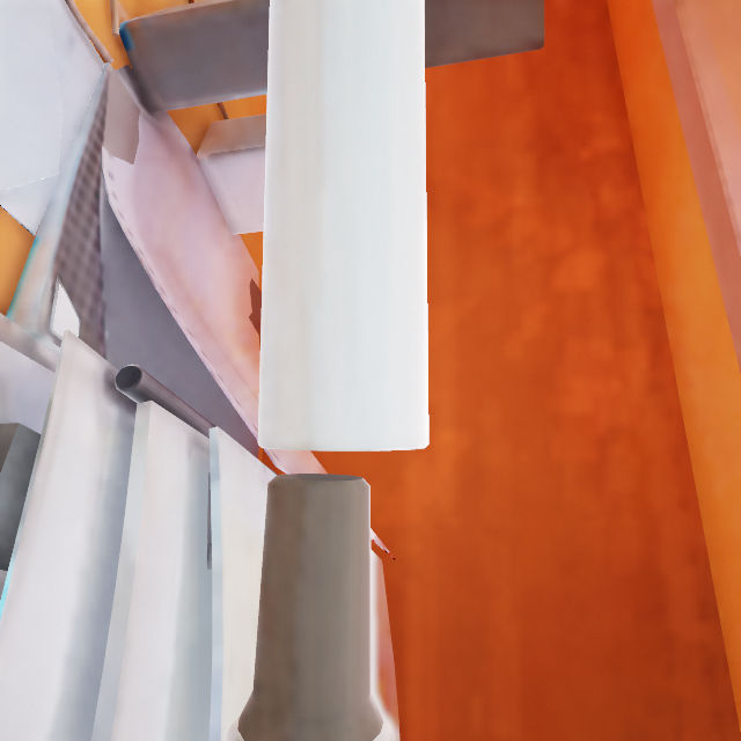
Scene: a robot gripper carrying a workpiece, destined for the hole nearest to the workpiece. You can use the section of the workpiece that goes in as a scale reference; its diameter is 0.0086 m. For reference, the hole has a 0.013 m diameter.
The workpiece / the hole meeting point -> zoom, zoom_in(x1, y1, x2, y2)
zoom_in(170, 321, 590, 741)
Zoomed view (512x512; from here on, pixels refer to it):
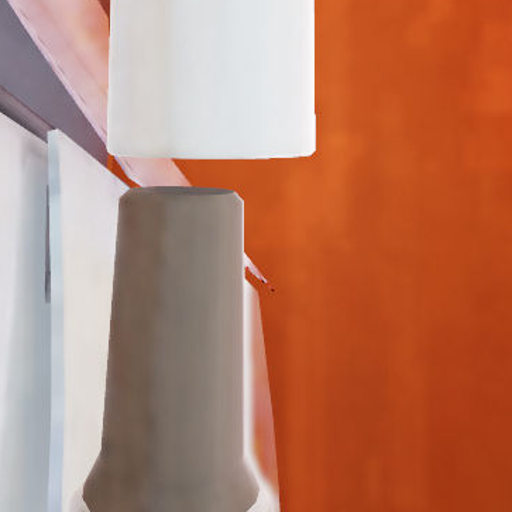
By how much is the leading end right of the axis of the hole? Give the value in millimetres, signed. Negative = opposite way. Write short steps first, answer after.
Leading end at (181, 190), hole at (211, 152)
Gap along the axis ≈ 2.3 mm
Pushed straight in, it lands at (181, 155)
Its miss has a component of 29.8 px left
Scale that way ≈ 14.37 px/mm
Offset = 29.8 / 14.37 = 2.1 mm
So: -2.1
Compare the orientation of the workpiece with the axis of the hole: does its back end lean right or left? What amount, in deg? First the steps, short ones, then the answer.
Leading end at (181, 190)
10 mm back along its center line: (176, 346)
If it were straight, that would be at (181, 345)
The difference has a component of 4.8 px left
At about 15.44 px/mm, that's 4.8 / 15.44 = 0.3 mm
Its back end leans asin(0.3 / 10) = 2° that way, so its leading end points right
So: left, 2°
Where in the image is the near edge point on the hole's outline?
(213, 156)
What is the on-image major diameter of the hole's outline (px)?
179 px
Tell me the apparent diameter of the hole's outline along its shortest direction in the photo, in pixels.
7 px
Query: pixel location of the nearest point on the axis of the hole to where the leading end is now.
(211, 184)
